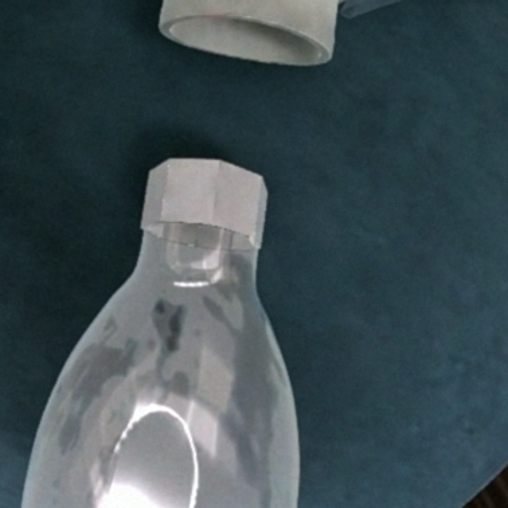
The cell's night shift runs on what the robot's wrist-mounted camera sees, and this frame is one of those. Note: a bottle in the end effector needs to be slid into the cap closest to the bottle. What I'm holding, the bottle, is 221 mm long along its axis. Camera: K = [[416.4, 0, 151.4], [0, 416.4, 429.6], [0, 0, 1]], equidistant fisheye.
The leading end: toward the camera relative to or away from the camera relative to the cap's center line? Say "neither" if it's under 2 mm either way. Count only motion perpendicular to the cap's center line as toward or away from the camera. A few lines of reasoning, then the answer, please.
Leading end at [209, 180], cap at [245, 41]
Gap along the axis ≈ 30.9 mm
Pushed straight in, it lands at [229, 52]
Its miss has a component of 13.4 px away from the camera
Scale that way ≈ 1.13 px/mm
Offset = 13.4 / 1.13 = 11.9 mm
Answer: Away
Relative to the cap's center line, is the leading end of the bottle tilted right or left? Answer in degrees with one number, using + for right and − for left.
-1
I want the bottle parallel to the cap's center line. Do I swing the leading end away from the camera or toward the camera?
Toward
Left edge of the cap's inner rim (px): [169, 32]
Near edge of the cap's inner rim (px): [249, 20]
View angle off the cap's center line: 74°
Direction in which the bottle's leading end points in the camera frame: [0.14, -0.95, -0.27]
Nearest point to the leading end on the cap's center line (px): [222, 186]
